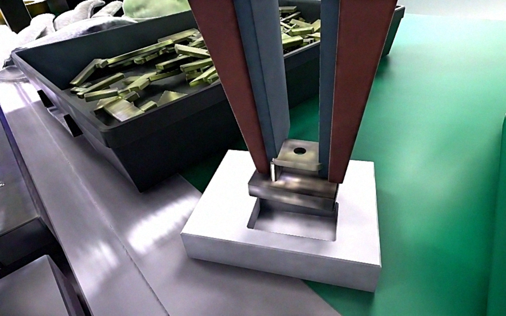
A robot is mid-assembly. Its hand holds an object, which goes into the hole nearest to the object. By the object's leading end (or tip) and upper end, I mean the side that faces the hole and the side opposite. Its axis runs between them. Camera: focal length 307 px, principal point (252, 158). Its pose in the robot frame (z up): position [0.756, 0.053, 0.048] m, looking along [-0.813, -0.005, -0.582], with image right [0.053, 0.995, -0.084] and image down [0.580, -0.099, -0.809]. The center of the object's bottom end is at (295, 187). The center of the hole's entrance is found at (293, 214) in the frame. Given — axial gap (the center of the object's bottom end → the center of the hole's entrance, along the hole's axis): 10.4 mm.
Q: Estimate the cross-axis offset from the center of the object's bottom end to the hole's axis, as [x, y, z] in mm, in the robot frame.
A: [2.0, -0.8, 0.0]
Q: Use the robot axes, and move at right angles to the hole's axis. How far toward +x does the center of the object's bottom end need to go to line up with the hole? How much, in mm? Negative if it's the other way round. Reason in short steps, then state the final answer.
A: Move to the right ≈ -0.5 mm, along [0.16, 0.99, 0.00]
Move further from the camera ≈ -2.1 mm, along [-0.99, 0.16, 0.00]
x: -0.5 × 0.16 + -2.1 × -0.99 = 2.0 mm
Final answer: 2.0
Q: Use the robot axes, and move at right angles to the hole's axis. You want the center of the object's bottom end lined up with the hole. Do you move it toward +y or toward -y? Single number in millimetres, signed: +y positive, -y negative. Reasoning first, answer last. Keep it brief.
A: Move to the right ≈ -0.5 mm, along [0.16, 0.99, 0.00]
Move further from the camera ≈ -2.1 mm, along [-0.99, 0.16, 0.00]
y: -0.5 × 0.99 + -2.1 × 0.16 = -0.8 mm
Final answer: -0.8
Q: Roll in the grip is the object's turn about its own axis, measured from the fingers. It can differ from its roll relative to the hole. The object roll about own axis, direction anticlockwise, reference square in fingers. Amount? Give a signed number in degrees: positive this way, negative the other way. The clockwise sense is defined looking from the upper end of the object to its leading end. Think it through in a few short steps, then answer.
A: Across its leading end, its midline runs from (256, 180) to (337, 195)
Square in the fingers, that would run from (255, 182) to (337, 193)
So it's rolled about 4° clockwise
Final answer: -4
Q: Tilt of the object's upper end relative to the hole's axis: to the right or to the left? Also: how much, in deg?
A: right, 1°
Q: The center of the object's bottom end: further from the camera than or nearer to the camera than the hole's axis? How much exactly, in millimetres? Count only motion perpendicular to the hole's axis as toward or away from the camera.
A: further, 2.1 mm
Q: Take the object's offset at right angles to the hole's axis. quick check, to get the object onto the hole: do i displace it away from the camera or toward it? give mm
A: toward the camera, 2.1 mm
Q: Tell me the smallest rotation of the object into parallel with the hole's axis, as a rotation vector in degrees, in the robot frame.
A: [1, 1, 0]
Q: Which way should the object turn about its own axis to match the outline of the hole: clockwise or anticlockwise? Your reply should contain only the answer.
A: anticlockwise
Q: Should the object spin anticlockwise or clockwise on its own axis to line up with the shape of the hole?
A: anticlockwise
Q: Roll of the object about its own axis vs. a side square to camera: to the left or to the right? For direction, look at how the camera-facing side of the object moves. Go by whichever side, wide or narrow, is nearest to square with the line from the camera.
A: left
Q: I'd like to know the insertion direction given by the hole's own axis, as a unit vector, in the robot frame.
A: [0.00, 0.00, -1.00]
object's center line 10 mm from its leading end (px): (295, 162)
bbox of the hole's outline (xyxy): [246, 192, 338, 241]
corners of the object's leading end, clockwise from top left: (263, 167), (340, 179), (333, 212), (248, 195)
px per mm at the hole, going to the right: 3.0
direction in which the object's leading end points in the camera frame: [0.07, 0.82, 0.57]
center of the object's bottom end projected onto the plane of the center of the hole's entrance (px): (295, 210)
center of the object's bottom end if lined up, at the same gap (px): (293, 192)
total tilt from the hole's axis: 1°
